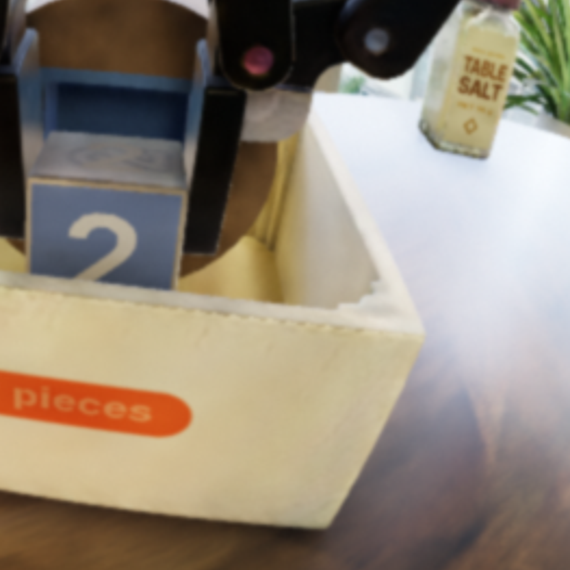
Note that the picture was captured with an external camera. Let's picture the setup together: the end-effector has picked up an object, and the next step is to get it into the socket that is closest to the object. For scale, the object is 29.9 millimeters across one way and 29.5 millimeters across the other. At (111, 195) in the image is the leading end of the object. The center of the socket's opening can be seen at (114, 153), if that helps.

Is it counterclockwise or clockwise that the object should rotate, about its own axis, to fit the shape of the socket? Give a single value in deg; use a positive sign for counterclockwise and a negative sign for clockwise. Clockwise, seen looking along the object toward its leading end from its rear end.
0
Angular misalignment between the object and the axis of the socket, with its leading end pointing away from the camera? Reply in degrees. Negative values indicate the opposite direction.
5
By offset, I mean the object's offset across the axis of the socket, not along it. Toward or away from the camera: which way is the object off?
Away from the camera
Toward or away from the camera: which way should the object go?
Toward the camera
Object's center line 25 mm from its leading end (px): (103, 244)
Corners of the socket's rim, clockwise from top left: (45, 80), (194, 93), (178, 223), (43, 208)
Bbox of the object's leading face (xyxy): [46, 128, 182, 257]
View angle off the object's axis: 23°
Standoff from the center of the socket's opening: 1.5 mm
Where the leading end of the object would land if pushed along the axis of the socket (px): (112, 192)
